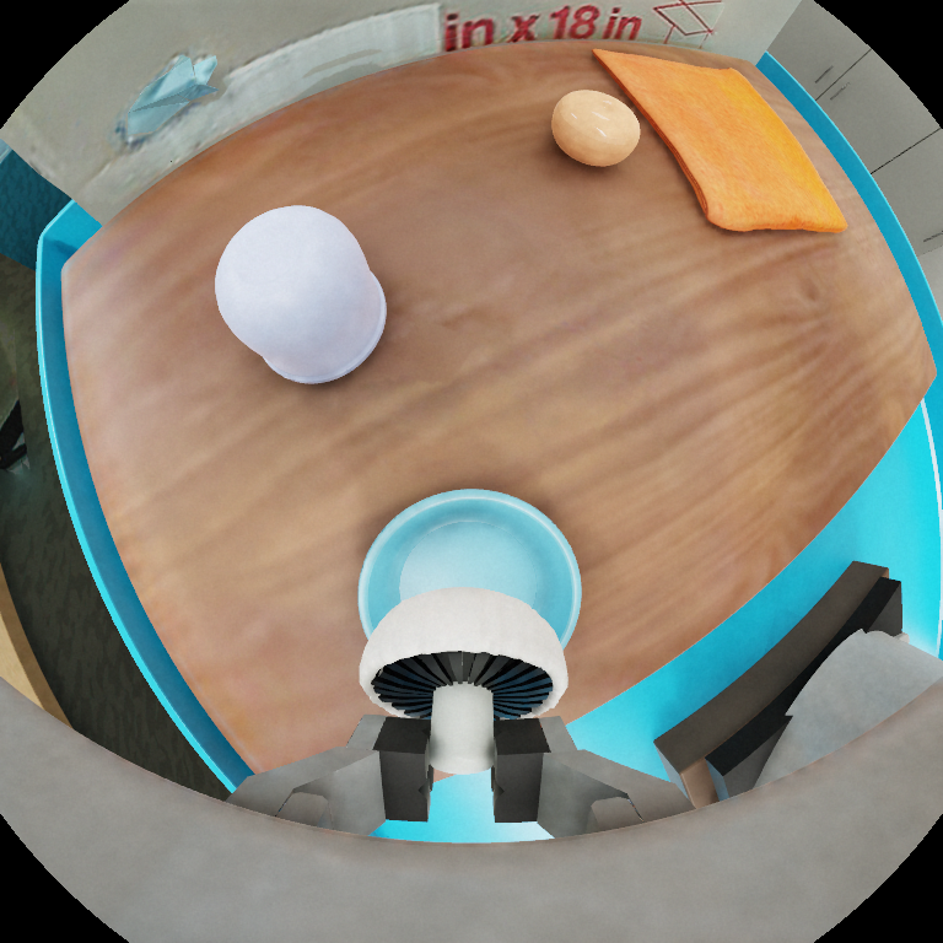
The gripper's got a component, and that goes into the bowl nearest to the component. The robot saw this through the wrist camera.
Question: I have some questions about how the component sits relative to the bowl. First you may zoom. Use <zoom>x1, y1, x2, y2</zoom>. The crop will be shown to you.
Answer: <zoom>240, 360, 720, 840</zoom>
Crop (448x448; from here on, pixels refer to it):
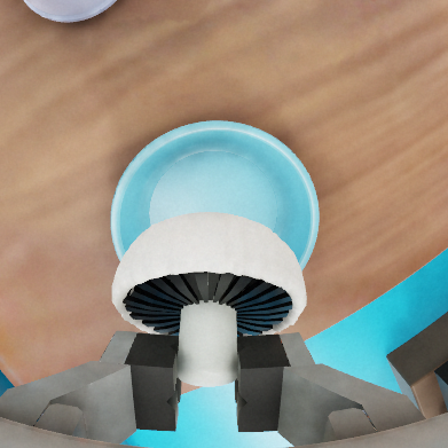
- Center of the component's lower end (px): [210, 250]
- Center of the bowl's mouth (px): [216, 228]
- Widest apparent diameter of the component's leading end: 136 px
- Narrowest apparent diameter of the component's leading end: 75 px
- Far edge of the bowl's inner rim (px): [232, 309]
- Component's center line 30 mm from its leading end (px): [207, 358]
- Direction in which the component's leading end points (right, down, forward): [0.01, -0.55, 0.83]
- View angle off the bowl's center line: 19°
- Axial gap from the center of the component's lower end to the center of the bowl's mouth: 28.8 mm
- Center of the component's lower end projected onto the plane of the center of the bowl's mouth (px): [205, 218]
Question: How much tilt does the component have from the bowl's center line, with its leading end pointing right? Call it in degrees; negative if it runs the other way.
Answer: +9
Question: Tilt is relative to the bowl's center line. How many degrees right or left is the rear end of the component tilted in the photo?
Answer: 9° left.
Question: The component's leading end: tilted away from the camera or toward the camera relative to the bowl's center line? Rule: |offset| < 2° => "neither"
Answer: Toward
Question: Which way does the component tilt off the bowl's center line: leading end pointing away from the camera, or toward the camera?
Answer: Toward
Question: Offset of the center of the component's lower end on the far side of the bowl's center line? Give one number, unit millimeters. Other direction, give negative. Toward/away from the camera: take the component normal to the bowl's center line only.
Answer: -4.1
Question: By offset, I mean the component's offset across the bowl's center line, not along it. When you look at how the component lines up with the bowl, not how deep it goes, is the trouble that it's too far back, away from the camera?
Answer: No
